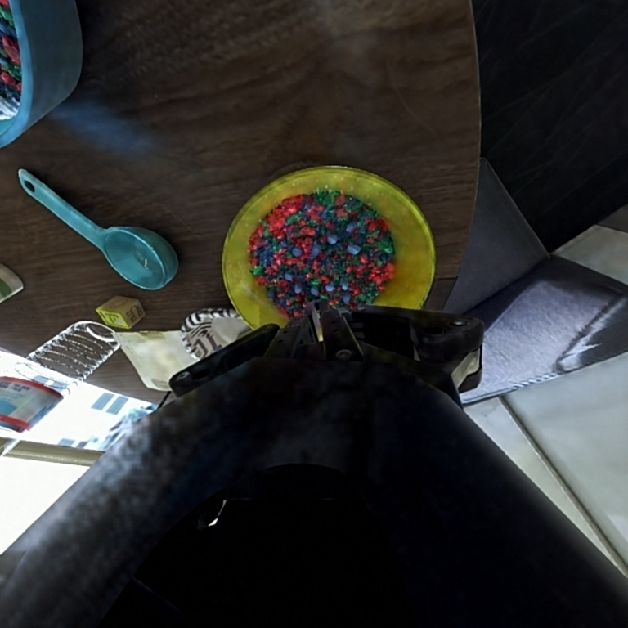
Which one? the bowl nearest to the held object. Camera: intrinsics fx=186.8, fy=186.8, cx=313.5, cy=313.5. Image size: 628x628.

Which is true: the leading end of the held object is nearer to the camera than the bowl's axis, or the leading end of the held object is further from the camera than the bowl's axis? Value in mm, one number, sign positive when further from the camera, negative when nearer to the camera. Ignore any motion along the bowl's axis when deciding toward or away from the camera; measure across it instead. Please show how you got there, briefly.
Leading end at (317, 303), bowl at (325, 294)
Gap along the axis ≈ 8.7 mm
Pushed straight in, it lands at (317, 297)
Its miss has a component of 3.2 px further from the camera
Scale that way ≈ 0.93 px/mm
Offset = 3.2 / 0.93 = 3.4 mm
Final answer: 3.4
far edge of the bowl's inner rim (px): (324, 354)
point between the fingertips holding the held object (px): (319, 310)
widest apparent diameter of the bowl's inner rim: 205 px
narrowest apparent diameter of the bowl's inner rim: 179 px
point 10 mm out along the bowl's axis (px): (325, 301)
